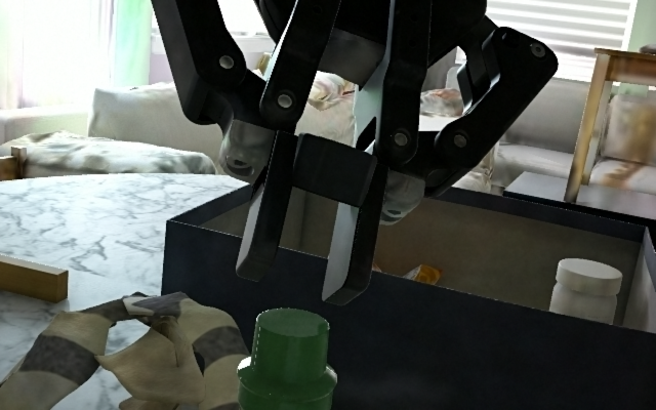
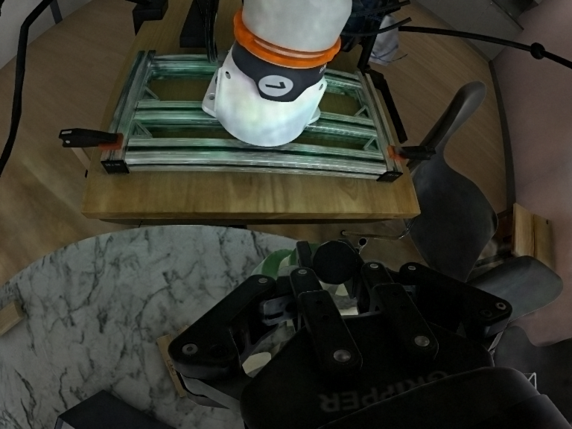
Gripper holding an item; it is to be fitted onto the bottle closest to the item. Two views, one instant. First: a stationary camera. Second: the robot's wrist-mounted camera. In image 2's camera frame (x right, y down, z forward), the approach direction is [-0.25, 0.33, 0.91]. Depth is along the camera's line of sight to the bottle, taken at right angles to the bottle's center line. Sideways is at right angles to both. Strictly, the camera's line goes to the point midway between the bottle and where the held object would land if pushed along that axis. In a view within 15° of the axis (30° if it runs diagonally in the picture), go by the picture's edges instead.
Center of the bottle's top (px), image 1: x=293, y=322
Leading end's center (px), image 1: x=322, y=195
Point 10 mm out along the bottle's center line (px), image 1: x=296, y=287
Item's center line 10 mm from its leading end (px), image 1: x=334, y=161
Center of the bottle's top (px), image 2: x=316, y=257
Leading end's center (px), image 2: x=329, y=262
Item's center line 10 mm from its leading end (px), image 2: x=333, y=263
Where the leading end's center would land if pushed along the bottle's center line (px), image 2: x=309, y=271
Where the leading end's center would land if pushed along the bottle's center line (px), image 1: x=309, y=310
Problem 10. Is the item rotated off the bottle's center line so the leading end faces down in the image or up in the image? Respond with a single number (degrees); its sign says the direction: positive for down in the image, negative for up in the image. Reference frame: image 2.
-4
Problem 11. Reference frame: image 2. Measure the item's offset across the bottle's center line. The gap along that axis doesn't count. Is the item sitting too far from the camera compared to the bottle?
No
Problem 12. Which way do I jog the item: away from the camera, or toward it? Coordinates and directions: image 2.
away
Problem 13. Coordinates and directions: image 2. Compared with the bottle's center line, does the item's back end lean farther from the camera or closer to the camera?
Closer
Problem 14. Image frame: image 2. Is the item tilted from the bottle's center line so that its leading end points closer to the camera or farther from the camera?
Farther
